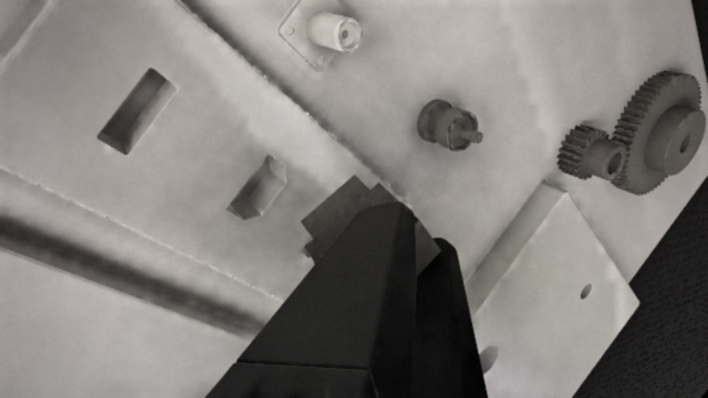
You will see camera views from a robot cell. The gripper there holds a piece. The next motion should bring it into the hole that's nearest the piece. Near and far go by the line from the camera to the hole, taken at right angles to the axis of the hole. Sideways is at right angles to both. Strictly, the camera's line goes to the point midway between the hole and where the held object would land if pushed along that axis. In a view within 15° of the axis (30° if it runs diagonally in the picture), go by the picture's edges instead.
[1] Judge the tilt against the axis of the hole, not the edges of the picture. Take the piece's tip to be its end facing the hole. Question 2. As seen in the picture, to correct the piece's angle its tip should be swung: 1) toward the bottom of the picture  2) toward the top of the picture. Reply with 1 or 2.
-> 1
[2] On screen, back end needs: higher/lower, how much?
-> Higher, 8°
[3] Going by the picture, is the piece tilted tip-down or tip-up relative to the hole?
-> tip-up
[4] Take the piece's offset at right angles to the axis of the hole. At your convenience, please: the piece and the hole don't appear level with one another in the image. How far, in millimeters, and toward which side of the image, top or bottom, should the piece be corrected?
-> Toward the bottom, 9.1 mm
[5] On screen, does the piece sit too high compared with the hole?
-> Yes
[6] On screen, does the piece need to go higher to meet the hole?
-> No
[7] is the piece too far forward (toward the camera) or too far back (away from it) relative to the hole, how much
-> too far back, 1.2 mm
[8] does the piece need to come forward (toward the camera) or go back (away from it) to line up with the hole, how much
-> forward, 1.2 mm
